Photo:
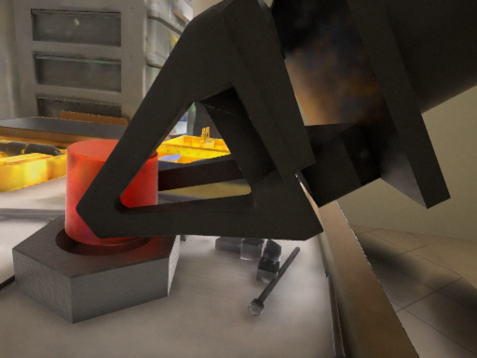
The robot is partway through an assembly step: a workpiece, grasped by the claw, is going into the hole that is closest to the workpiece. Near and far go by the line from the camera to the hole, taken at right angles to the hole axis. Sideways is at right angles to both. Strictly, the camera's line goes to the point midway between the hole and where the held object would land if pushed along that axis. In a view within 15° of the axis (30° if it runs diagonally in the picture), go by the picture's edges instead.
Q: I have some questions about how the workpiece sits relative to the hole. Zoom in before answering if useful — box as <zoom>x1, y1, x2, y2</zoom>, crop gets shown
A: <zoom>0, 110, 220, 330</zoom>
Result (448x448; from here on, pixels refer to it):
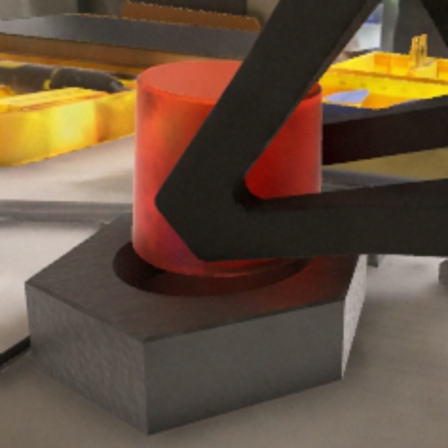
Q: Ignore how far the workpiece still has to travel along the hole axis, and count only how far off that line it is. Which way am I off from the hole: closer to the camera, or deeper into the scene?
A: Deeper into the scene.
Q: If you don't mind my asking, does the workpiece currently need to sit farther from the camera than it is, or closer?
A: closer
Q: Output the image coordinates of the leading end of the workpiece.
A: (231, 231)
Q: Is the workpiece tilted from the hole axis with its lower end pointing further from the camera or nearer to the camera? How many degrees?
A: Further, 4°
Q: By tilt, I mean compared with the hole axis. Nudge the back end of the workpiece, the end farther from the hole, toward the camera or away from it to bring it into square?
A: Away from it
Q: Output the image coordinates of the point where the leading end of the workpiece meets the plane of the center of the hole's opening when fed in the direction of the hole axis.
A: (231, 239)
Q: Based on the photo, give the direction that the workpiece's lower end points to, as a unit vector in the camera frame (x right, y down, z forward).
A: [-0.14, 0.94, 0.30]
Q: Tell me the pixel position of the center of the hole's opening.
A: (221, 250)
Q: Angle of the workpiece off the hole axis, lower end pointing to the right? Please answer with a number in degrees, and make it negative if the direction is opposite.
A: -1
